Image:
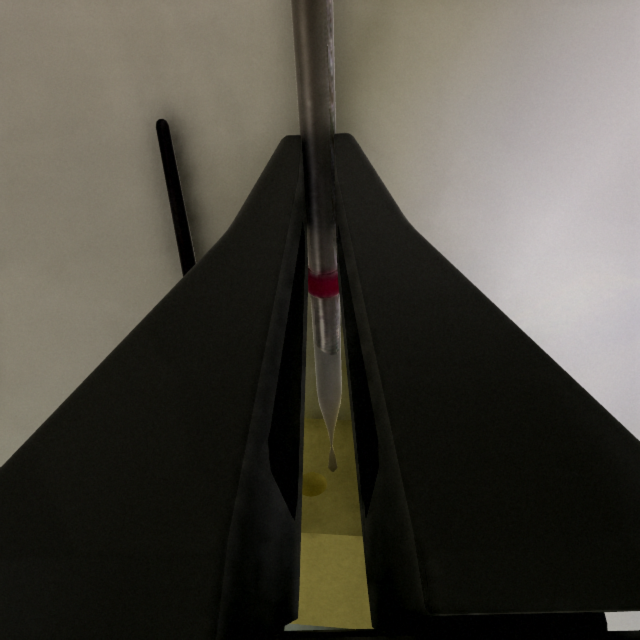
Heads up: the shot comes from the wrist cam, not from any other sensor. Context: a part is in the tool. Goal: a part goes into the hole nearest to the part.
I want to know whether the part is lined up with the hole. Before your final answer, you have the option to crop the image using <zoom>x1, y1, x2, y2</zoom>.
<zoom>260, 380, 400, 520</zoom>
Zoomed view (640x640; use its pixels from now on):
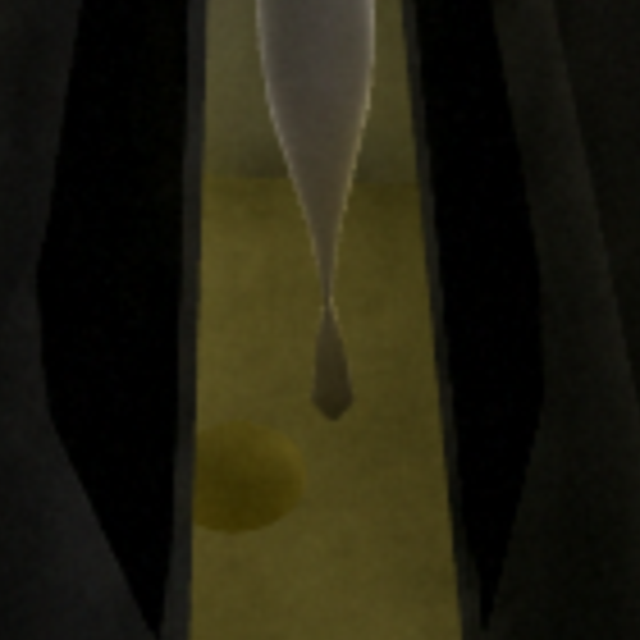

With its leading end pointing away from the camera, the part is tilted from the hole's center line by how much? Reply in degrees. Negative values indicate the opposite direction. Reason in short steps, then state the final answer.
If it were straight, the part would be seen about 42° from end-on
It's seen about 34° from end-on
Its rear end leans 42 - 34 = 8° toward the camera, so its leading end points away from the camera
Final answer: 8

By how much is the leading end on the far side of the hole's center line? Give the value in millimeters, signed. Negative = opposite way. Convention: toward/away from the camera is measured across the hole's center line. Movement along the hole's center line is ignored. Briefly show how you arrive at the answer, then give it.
Leading end at (333, 416), hole at (236, 476)
Gap along the axis ≈ 2.1 mm
Pushed straight in, it lands at (334, 439)
Its miss has a component of 31.5 px away from the camera
Scale that way ≈ 12.03 px/mm
Offset = 31.5 / 12.03 = 2.6 mm
Final answer: 2.6

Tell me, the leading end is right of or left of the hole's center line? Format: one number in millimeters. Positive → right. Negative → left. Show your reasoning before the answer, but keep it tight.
Leading end at (333, 416), hole at (236, 476)
Gap along the axis ≈ 2.1 mm
Pushed straight in, it lands at (334, 439)
Its miss has a component of 98.9 px right
Scale that way ≈ 15.3 px/mm
Offset = 98.9 / 15.3 = 6.5 mm
Final answer: 6.5

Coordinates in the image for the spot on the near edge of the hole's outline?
(238, 533)

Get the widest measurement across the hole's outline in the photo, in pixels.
140

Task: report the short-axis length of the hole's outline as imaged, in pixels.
110

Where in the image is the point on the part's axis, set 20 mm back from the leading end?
(324, 223)

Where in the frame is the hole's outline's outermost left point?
(166, 479)

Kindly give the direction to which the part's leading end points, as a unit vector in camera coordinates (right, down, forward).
[0.04, 0.77, 0.64]

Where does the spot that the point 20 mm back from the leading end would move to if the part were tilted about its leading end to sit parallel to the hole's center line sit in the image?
(325, 188)
